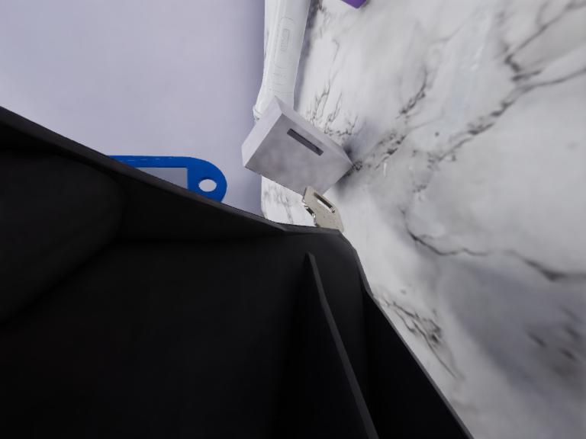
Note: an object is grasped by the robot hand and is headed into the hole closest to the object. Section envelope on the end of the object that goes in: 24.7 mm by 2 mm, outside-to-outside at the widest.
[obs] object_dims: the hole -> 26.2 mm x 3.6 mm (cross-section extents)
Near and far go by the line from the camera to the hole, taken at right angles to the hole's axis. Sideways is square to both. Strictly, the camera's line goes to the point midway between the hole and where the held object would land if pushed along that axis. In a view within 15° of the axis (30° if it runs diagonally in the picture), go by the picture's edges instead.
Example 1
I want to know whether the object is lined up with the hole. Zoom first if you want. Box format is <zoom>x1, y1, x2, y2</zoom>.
<zoom>220, 90, 400, 270</zoom>
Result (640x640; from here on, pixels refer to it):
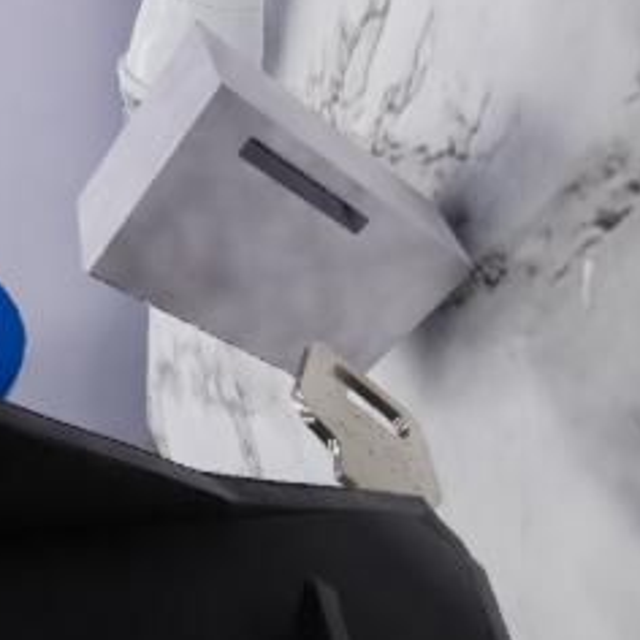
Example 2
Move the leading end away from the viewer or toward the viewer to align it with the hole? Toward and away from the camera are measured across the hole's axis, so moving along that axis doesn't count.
Toward
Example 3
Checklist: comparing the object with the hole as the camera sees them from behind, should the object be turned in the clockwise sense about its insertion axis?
No
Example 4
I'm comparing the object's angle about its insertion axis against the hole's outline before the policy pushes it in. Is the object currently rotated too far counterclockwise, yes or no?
No.
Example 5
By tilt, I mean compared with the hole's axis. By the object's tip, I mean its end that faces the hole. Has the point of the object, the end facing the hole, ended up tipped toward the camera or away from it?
Away from it
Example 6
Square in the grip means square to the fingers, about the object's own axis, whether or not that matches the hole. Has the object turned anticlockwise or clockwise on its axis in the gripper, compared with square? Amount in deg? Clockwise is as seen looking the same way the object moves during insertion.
1° clockwise
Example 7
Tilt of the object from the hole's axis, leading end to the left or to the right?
Right
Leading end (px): [364, 382]
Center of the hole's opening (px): [307, 188]
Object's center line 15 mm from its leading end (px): [369, 444]
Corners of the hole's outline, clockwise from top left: [251, 135], [370, 219], [356, 235], [236, 154]
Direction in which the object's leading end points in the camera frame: [0.06, -0.61, 0.79]
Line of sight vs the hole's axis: 33°
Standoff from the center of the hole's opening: 33.4 mm
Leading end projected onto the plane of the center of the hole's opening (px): [309, 252]
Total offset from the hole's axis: 12.0 mm
